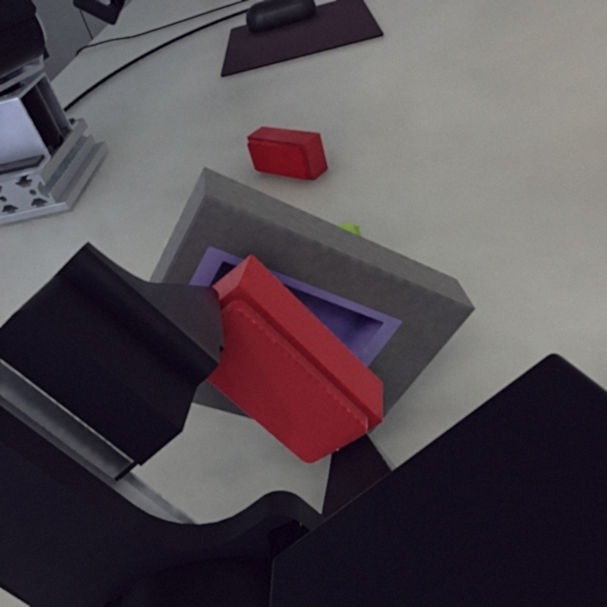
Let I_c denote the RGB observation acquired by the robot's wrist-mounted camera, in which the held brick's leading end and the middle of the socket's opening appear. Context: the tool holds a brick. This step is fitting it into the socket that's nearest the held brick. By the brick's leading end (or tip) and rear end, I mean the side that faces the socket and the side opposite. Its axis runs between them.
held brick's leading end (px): (286, 346)
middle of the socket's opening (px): (286, 327)
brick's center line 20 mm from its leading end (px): (277, 384)
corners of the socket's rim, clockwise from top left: (222, 260), (384, 322), (338, 383), (183, 333)
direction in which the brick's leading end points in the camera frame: [0.11, -0.52, 0.85]
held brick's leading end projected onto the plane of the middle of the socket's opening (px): (281, 320)
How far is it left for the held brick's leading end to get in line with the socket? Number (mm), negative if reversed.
-1
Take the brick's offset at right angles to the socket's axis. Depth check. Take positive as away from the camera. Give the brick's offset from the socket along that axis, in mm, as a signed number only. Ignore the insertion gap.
-3
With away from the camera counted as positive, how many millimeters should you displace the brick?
3 mm
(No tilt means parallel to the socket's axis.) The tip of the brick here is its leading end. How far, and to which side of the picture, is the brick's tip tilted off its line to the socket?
14° to the right
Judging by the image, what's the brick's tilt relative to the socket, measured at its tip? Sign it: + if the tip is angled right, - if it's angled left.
14°
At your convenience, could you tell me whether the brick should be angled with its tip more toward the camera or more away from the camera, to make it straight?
Toward
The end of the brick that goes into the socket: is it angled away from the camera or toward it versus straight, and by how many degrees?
Away from the camera, 7°
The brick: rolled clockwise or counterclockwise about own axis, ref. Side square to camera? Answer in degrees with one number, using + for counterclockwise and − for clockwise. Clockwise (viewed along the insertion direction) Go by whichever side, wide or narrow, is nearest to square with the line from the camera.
-36
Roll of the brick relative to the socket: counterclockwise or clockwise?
clockwise
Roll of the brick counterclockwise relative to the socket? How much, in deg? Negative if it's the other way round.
-18
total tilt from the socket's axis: 16°
